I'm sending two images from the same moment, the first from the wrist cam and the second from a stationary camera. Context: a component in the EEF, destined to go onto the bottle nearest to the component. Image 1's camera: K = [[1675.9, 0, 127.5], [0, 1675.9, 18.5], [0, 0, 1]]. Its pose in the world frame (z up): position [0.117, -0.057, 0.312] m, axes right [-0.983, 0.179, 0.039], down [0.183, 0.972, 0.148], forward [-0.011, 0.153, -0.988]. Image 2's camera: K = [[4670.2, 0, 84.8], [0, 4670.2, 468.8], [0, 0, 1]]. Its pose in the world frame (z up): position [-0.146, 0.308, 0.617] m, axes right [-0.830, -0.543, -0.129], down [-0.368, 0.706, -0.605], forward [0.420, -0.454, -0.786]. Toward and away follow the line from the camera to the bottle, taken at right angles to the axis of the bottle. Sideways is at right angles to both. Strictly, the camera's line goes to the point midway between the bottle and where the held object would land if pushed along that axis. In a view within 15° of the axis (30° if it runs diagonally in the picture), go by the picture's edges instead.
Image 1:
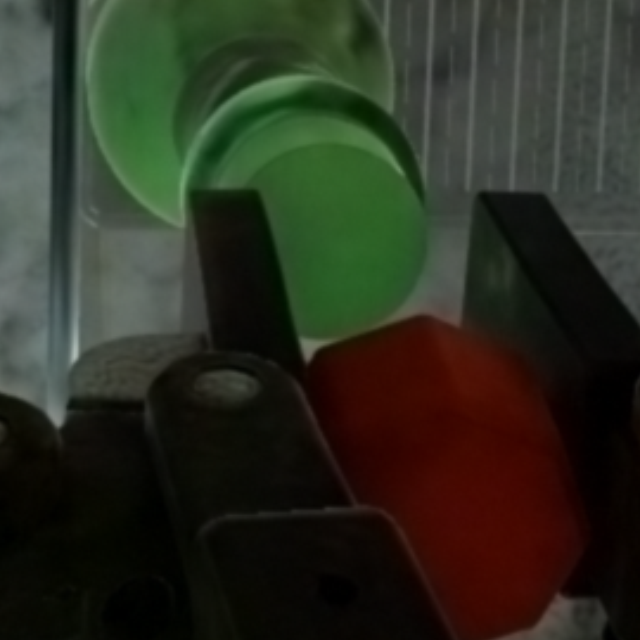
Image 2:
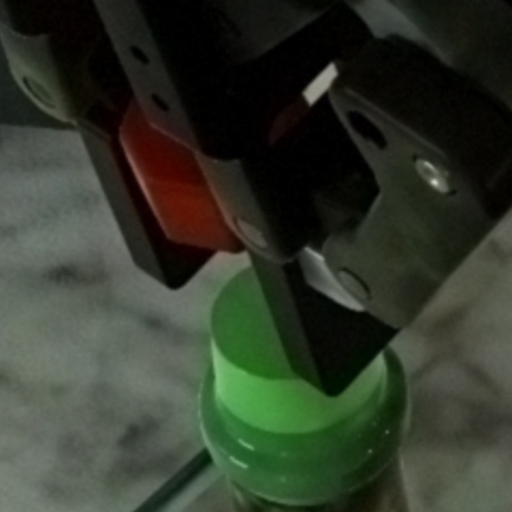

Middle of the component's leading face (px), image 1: (411, 443)
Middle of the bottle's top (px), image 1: (326, 243)
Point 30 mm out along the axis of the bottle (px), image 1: (379, 337)
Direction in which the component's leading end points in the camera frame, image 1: [-0.03, -0.33, 0.94]
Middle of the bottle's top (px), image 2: (290, 316)
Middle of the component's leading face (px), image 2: (235, 170)
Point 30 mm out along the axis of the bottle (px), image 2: (268, 167)
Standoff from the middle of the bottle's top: 37.0 mm
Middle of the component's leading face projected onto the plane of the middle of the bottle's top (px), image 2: (264, 354)
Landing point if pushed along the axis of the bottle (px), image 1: (340, 305)
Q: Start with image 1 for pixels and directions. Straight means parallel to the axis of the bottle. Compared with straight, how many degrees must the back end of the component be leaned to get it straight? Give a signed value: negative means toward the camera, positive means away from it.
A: -9°
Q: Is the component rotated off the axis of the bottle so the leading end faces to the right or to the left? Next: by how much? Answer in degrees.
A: 5 degrees right
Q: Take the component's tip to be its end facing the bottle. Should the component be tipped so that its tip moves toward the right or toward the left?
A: Its tip should move toward the left.
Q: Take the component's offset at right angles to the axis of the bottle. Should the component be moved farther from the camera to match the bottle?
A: No
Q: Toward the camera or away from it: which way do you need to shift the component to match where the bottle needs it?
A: Toward
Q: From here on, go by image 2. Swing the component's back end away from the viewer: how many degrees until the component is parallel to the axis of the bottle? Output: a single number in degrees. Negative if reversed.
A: 7
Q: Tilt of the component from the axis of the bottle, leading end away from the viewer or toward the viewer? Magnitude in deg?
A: 7 degrees away
